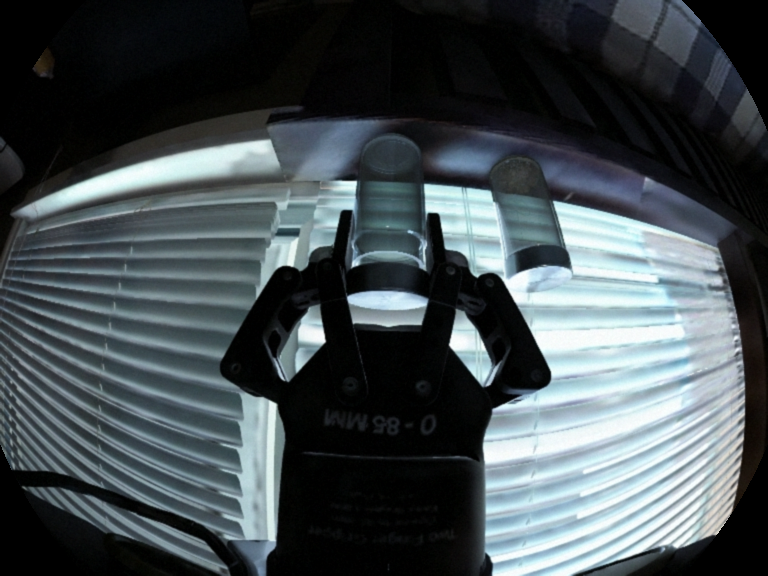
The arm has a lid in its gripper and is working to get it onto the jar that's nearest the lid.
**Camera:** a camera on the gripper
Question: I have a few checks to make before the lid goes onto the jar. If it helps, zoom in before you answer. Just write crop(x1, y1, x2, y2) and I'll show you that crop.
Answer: crop(320, 170, 480, 330)
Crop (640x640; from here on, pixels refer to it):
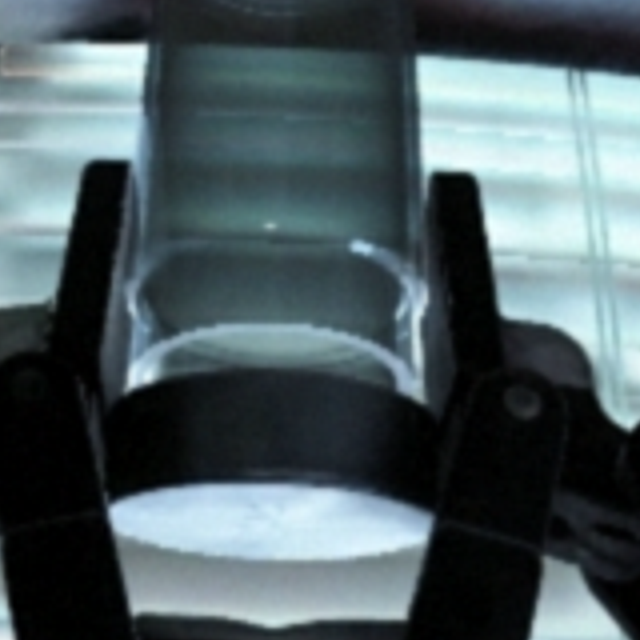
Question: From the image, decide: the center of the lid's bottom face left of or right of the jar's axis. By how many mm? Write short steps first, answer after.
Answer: Leading end at [273, 427], jar at [271, 389]
Gap along the axis ≈ 5.1 mm
Pushed straight on, it lands at [274, 392]
Its miss has a component of 2.8 px right
Scale that way ≈ 7.41 px/mm
Offset = 2.8 / 7.41 = 0.4 mm
=> 0.4 mm right
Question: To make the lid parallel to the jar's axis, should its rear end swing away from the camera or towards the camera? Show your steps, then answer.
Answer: If it were straight, the lid would be seen about 67° from end-on
It's seen about 72° from end-on
Its rear end leans 72 - 67 = 5° away from the camera, so its leading end points towards the camera
=> Towards
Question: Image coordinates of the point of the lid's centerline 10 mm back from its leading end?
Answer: [270, 499]
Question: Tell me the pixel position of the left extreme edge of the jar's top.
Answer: [128, 385]
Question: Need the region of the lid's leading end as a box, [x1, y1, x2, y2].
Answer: [106, 366, 440, 473]
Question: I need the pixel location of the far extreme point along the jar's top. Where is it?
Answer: [269, 443]
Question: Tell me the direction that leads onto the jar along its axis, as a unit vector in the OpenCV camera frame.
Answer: [0.04, -0.94, 0.35]
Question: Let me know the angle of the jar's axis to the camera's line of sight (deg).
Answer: 65
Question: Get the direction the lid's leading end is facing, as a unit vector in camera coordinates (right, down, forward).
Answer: [0.04, -0.96, 0.27]
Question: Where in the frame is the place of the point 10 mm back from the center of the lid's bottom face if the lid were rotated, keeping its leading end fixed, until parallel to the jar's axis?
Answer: [270, 498]
